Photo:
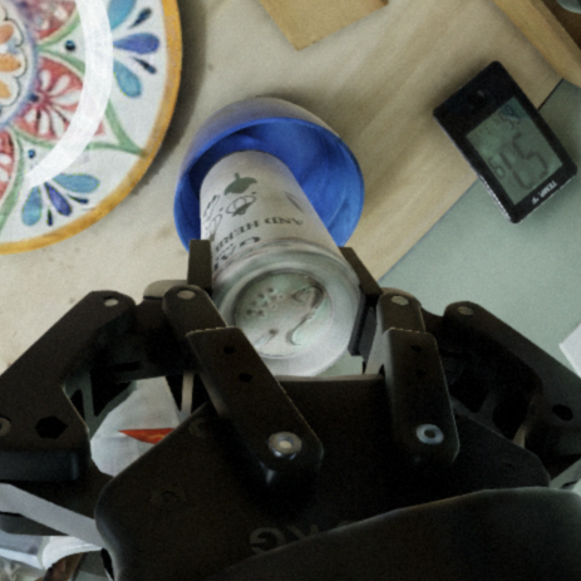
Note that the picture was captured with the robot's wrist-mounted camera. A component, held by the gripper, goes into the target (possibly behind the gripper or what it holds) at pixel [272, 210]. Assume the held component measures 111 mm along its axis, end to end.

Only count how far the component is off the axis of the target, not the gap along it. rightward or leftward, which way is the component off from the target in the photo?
leftward
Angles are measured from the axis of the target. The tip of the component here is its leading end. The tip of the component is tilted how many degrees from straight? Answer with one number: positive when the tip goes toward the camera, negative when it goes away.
-11°
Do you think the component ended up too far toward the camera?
Yes
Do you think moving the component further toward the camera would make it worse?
Yes
